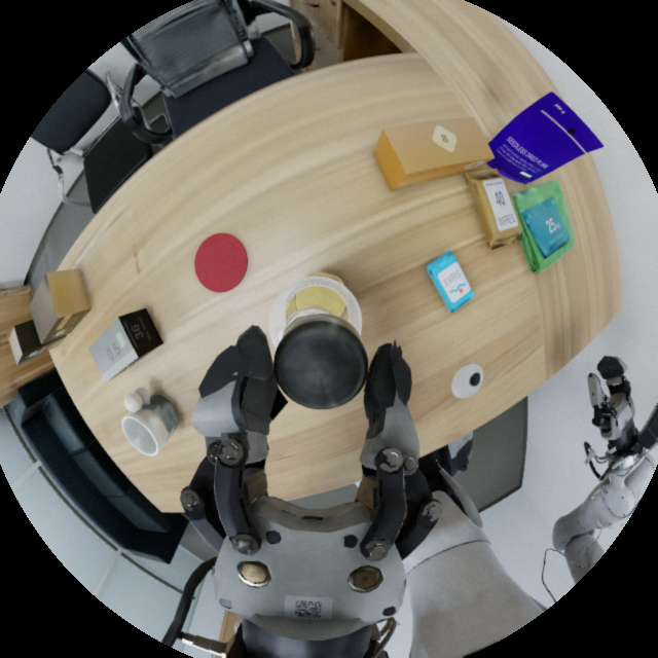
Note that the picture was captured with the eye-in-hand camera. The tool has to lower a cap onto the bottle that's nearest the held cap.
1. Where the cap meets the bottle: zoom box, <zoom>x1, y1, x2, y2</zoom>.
<zoom>250, 300, 390, 440</zoom>
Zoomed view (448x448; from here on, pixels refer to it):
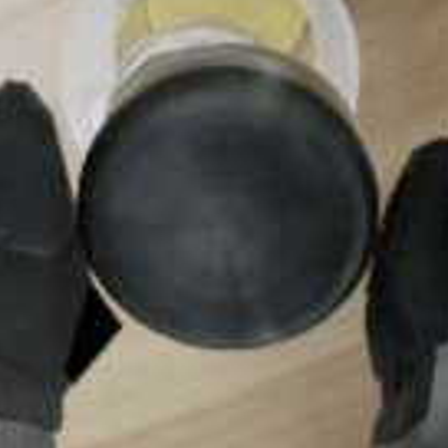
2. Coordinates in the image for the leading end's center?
(231, 176)
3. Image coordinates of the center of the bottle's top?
(199, 144)
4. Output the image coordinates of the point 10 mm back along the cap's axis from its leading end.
(229, 201)
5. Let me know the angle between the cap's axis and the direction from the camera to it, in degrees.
21
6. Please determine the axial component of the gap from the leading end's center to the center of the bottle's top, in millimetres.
18
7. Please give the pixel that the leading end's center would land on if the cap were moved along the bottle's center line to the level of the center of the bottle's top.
(233, 139)
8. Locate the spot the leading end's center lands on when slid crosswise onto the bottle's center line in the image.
(192, 182)
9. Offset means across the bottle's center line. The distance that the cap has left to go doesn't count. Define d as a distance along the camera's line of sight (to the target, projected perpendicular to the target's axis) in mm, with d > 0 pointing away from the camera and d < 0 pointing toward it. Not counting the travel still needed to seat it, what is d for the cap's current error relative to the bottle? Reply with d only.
-2
